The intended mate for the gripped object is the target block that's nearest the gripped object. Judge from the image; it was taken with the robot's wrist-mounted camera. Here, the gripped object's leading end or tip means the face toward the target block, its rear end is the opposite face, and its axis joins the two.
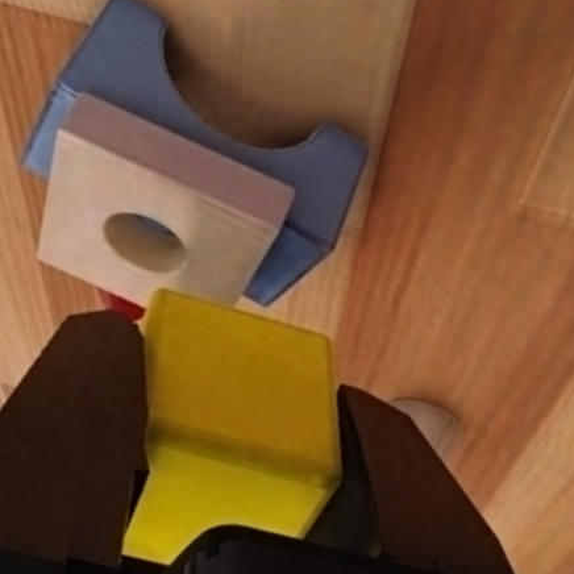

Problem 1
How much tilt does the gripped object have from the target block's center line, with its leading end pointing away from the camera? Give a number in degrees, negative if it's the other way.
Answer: 20

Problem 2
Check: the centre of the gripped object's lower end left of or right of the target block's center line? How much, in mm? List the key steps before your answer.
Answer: Leading end at [185, 434], target block at [144, 246]
Gap along the axis ≈ 34.2 mm
Pushed straight on, it lands at [250, 279]
Its miss has a component of 109.8 px right
Scale that way ≈ 5.26 px/mm
Offset = 109.8 / 5.26 = 20.9 mm
Final answer: Right, 20.9 mm

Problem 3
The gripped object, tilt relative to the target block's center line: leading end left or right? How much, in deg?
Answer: Left, 11°

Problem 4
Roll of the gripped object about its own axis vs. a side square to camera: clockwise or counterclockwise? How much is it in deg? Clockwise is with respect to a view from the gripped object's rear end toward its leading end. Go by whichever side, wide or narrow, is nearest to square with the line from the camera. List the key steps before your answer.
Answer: Across its leading end, its midline runs from [104, 413] to [264, 455]
Square to the camera, that would run from [102, 426] to [269, 442]
So it's rolled about 14° clockwise
Final answer: Clockwise, 14°
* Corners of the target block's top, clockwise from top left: [54, 126], [280, 230], [216, 343], [33, 259]
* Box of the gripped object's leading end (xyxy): [64, 279, 335, 553]
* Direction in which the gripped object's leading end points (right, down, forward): [0.05, -0.63, 0.77]
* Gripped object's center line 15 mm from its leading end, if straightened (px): [152, 514]
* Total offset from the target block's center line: 21.4 mm
